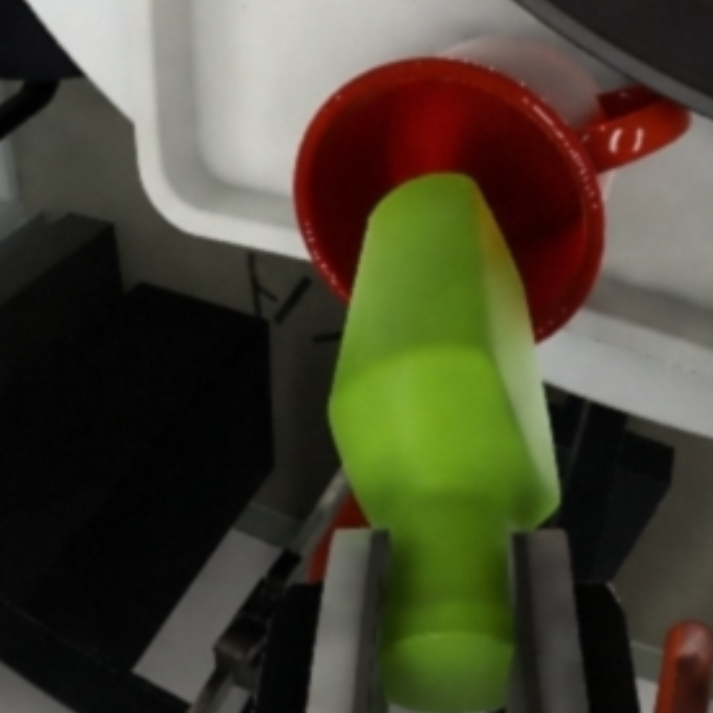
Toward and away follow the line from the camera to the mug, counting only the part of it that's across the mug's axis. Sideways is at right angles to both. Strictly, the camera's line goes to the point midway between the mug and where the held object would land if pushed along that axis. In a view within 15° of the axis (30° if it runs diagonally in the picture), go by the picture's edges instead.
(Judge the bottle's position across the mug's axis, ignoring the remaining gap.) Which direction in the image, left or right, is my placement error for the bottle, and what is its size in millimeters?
Right, 7.3 mm
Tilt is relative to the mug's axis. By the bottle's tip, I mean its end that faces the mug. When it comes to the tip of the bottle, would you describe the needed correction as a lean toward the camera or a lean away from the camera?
Toward
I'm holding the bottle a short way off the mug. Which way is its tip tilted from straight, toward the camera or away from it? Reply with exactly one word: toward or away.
away
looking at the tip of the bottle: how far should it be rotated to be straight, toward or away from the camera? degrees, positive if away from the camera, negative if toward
-12°
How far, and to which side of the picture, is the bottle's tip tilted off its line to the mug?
15° to the left
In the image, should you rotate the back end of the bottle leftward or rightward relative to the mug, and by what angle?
Leftward, 15°
